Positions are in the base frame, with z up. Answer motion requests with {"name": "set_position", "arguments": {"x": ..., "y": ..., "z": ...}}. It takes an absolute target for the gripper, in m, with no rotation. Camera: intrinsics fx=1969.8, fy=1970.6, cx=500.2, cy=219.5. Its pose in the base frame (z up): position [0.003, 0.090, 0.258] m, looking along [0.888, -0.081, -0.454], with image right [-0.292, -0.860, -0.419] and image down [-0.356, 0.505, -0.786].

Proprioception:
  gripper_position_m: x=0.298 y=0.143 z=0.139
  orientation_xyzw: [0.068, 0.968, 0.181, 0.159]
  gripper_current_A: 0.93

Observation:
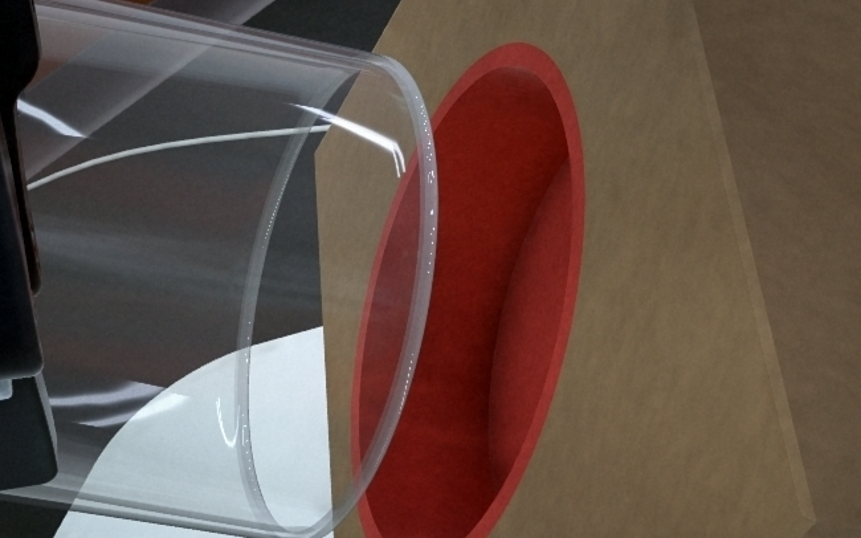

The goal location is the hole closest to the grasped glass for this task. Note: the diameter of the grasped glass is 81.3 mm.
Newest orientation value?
[0.068, 0.968, 0.181, 0.159]
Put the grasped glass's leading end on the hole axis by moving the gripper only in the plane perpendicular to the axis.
{"name": "set_position", "arguments": {"x": 0.291, "y": 0.139, "z": 0.142}}
